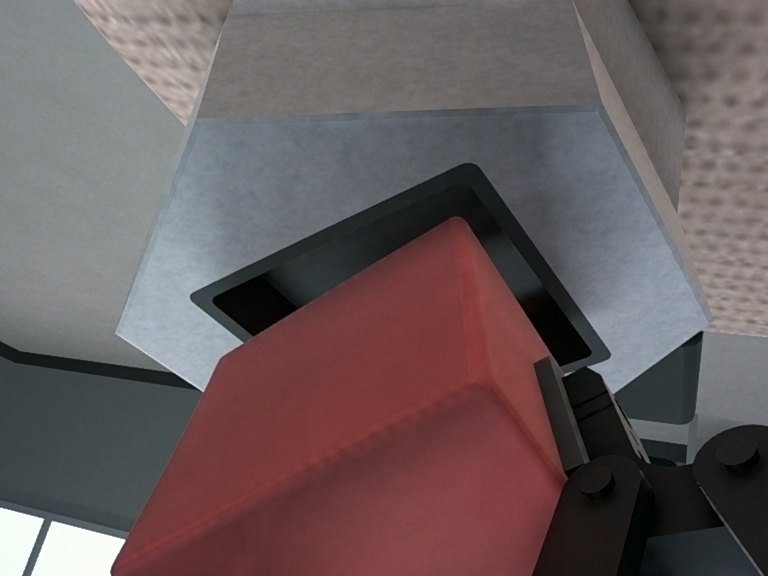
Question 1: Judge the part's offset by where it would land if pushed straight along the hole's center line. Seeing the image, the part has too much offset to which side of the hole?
The right

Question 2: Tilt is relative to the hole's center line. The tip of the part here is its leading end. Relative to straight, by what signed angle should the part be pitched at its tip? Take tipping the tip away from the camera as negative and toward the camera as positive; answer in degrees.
+25°

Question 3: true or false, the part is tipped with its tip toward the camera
false
